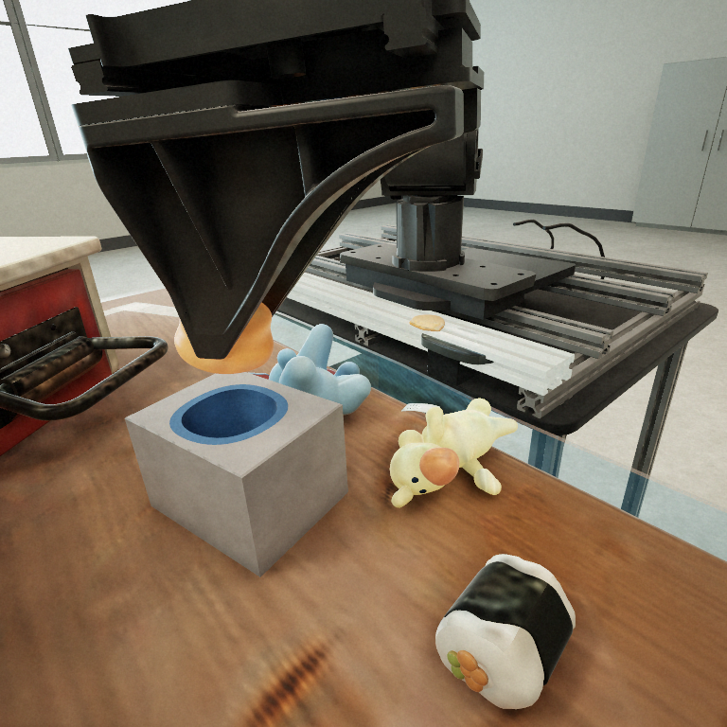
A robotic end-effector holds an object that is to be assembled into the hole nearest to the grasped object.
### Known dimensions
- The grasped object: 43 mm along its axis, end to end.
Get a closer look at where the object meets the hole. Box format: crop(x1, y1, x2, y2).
crop(90, 280, 310, 500)
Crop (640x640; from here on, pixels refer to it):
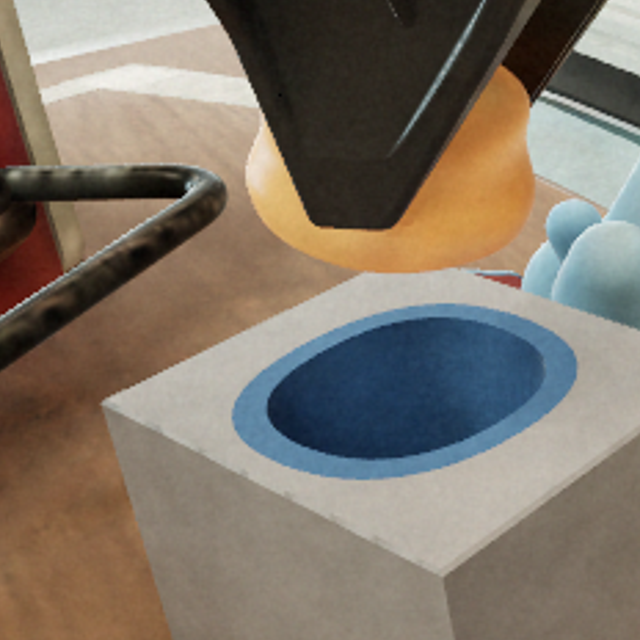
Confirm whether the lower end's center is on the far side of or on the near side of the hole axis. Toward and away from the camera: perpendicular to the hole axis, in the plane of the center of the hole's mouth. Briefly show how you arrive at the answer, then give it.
Lower end at (395, 208), hole at (409, 382)
Gap along the axis ≈ 27.0 mm
Pushed straight in, it lands at (424, 369)
Its miss has a component of 9.5 px to the far side
Scale that way ≈ 3.26 px/mm
Offset = 9.5 / 3.26 = 2.9 mm
Answer: far side
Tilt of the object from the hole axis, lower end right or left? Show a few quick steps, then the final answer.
Lower end at (395, 208)
10 mm back along its center line: (397, 146)
If it were straight, that would be at (383, 143)
The difference has a component of 13.5 px right
At about 7.4 px/mm, that's 13.5 / 7.4 = 1.8 mm
Its rear end leans asin(1.8 / 10) = 10° that way, so its lower end points left
Answer: left
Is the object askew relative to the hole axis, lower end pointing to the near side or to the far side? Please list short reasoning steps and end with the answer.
Lower end at (395, 208)
10 mm back along its center line: (397, 146)
If it were straight, that would be at (383, 143)
The difference has a component of 3.5 px to the near side
At about 2.49 px/mm, that's 3.5 / 2.49 = 1.4 mm
Its rear end leans asin(1.4 / 10) = 8° that way, so its lower end points to the far side
Answer: far side
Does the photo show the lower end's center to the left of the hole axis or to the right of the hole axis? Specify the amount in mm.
right, 2.5 mm
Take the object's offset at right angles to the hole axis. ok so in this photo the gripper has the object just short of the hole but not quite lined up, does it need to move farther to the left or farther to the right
farther to the left
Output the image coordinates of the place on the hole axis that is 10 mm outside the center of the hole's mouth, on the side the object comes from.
(398, 324)
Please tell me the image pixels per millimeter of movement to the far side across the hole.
3.3
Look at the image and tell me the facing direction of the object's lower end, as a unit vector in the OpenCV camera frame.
[-0.18, 0.85, 0.50]
